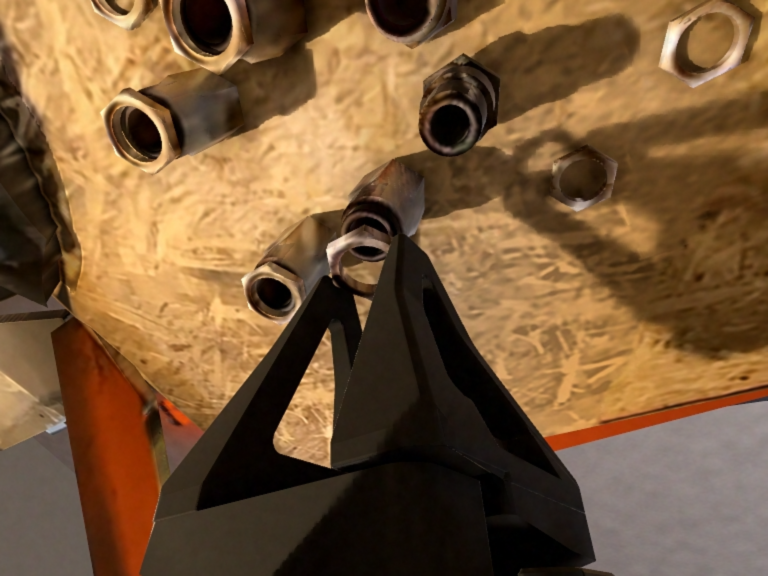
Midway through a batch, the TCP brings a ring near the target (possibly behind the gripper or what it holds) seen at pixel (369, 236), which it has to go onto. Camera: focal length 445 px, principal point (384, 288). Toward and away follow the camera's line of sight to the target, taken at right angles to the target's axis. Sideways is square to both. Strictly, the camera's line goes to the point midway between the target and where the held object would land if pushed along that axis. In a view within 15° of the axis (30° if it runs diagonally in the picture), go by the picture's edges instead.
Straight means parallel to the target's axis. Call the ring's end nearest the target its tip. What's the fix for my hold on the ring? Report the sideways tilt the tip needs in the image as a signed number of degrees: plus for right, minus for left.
10°

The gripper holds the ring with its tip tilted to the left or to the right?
The tip is tilted to the left.

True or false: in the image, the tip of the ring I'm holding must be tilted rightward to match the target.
True

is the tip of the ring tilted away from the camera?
no

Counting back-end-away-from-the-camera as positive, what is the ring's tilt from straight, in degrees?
5 degrees

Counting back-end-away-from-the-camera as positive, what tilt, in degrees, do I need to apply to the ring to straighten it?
-5 degrees

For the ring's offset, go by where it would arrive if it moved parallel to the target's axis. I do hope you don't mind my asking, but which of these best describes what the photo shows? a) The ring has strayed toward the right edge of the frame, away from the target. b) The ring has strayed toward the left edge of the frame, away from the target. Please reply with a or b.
a

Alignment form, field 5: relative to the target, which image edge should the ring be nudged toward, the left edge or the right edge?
Left edge

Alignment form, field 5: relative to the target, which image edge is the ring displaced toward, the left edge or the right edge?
Right edge
